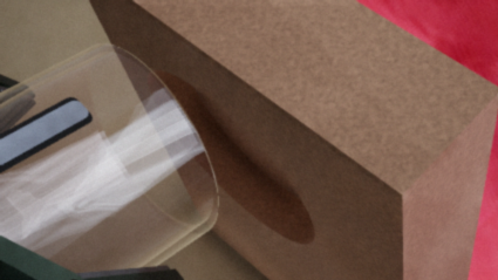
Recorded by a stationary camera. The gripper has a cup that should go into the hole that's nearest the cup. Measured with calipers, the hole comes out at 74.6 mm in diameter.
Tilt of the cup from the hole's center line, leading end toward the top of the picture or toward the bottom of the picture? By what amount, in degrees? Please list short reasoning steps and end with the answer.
Leading end at (149, 141)
30 mm back along its center line: (69, 188)
If it were straight, that would be at (78, 205)
The difference has a component of 16.9 px toward the top of the picture
At about 3.32 px/mm, that's 16.9 / 3.32 = 5.1 mm
Its rear end leans asin(5.1 / 30) = 10° that way, so its leading end points toward the bottom of the picture
Final answer: down, 10 deg
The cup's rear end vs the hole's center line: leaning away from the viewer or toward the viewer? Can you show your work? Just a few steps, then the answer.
If it were straight, the cup would be seen about 79° from end-on
It's seen about 67° from end-on
Its rear end leans 79 - 67 = 12° toward the viewer, so its leading end points away from the viewer
Final answer: toward
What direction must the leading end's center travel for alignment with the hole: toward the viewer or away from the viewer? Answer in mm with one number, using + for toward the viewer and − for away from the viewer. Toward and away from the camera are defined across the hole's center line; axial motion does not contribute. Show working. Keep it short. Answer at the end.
Leading end at (149, 141), hole at (229, 160)
Gap along the axis ≈ 13.2 mm
Pushed straight in, it lands at (179, 114)
Its miss has a component of 4.5 px away from the viewer
Scale that way ≈ 0.73 px/mm
Offset = 4.5 / 0.73 = 6.2 mm
Final answer: 6.2
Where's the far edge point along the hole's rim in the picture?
(208, 174)
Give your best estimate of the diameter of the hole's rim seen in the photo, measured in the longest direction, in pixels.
234 px
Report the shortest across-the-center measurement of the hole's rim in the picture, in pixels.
56 px
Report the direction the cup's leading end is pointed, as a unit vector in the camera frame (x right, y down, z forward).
[0.70, -0.49, 0.51]
